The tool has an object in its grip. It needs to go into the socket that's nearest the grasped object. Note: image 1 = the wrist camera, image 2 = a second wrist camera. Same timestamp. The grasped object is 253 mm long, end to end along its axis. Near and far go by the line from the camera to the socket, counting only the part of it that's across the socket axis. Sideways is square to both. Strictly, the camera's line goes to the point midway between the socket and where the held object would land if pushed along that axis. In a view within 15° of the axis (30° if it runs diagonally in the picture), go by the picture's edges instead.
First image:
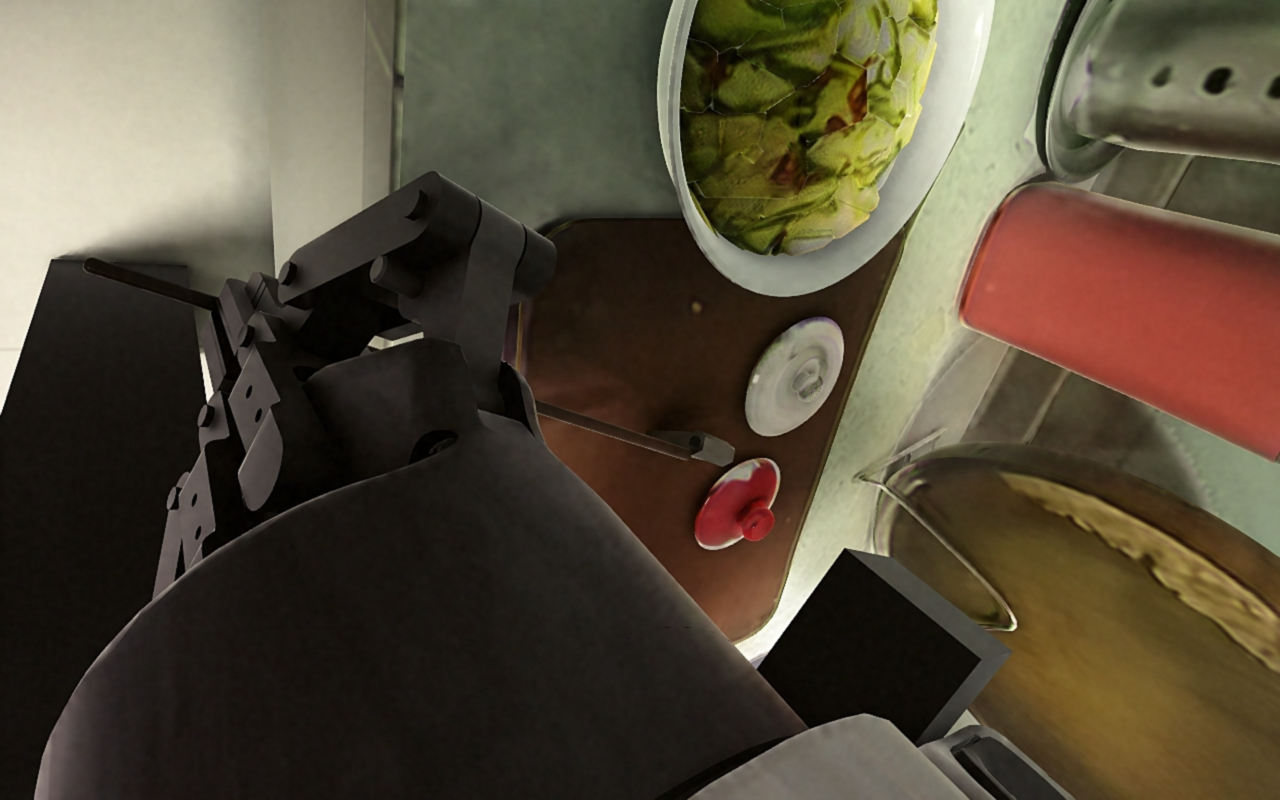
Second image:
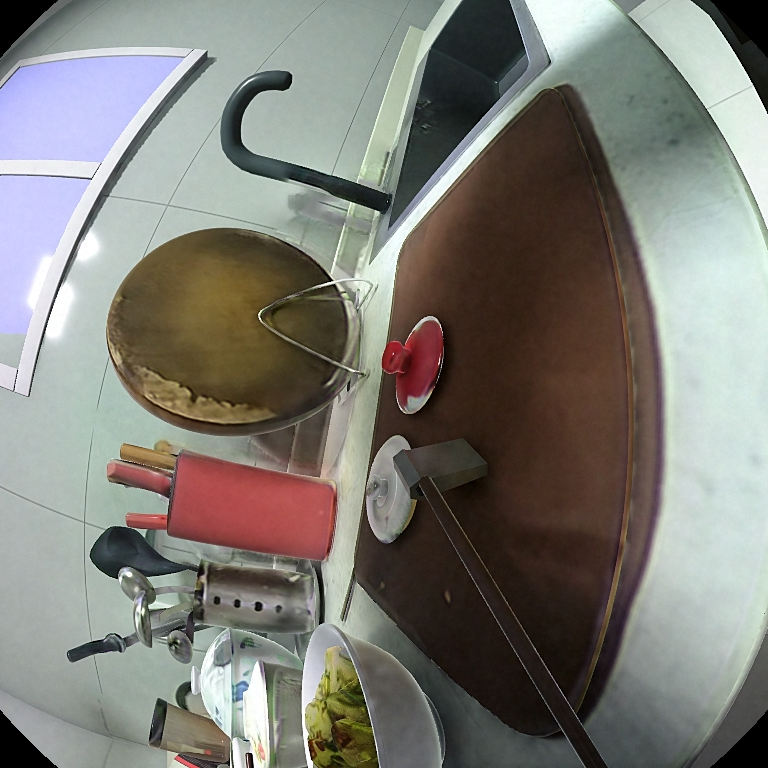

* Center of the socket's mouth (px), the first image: [694, 442]
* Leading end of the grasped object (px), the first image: [688, 455]
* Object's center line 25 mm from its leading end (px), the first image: [661, 446]
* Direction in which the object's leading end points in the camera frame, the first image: [0.62, 0.24, 0.75]
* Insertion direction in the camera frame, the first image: [0.64, 0.28, 0.71]
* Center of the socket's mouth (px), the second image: [422, 490]
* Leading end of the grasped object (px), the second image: [423, 479]
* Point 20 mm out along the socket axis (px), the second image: [437, 514]
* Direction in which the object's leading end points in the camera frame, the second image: [-0.20, -0.29, 0.93]
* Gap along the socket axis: 1.6 mm
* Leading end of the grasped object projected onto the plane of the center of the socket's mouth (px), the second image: [422, 477]
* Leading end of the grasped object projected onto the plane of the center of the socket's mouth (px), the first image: [690, 455]

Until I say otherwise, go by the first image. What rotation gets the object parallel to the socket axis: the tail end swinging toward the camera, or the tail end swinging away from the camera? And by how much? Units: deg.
Away, 3°

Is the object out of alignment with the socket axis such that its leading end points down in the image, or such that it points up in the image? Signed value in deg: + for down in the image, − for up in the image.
-2

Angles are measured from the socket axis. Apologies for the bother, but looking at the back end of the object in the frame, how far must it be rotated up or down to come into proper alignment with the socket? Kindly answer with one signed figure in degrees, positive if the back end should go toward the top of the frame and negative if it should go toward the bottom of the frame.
+2°

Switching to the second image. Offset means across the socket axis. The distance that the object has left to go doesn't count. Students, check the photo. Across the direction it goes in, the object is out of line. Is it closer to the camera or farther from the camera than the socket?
Closer

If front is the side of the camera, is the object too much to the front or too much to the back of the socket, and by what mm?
Too much to the front, 6.9 mm.
